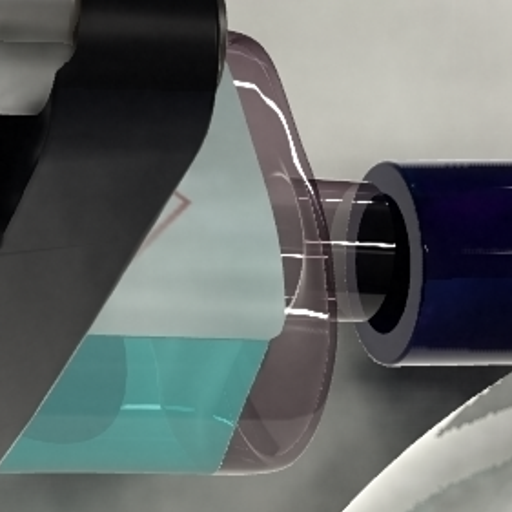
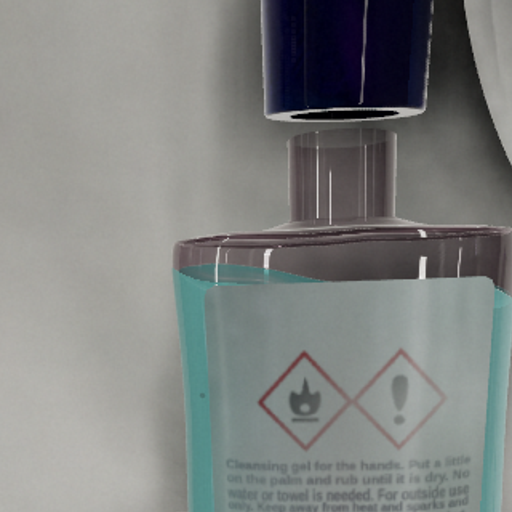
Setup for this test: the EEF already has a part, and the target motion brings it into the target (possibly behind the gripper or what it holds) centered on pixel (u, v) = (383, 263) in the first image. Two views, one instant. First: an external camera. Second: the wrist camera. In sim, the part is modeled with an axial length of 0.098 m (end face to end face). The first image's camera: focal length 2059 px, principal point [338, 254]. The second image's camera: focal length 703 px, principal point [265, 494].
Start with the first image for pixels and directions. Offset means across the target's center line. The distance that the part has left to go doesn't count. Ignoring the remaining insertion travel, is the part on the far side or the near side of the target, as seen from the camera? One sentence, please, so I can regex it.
It is on the near side.
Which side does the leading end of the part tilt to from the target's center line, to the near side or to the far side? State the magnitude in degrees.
4° to the far side
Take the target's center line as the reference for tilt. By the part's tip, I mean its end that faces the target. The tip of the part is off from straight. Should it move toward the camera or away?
toward
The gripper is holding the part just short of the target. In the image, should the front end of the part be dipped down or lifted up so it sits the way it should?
up
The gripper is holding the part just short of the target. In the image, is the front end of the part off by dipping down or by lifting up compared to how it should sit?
down
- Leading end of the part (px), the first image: [360, 251]
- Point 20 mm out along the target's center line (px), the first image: [208, 266]
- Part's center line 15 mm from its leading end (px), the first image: [233, 245]
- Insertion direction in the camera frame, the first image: [0.92, -0.02, 0.39]
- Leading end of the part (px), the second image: [341, 138]
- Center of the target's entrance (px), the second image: [344, 114]
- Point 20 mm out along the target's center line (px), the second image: [343, 264]
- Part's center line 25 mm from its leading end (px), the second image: [342, 324]
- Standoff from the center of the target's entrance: 3.2 mm
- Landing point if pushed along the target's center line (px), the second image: [341, 112]
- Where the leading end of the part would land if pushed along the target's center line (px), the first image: [387, 250]
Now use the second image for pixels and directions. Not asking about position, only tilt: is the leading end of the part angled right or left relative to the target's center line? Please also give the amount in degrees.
0°
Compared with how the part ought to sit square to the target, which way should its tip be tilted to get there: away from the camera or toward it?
Toward it
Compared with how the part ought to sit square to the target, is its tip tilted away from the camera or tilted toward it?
Away from the camera
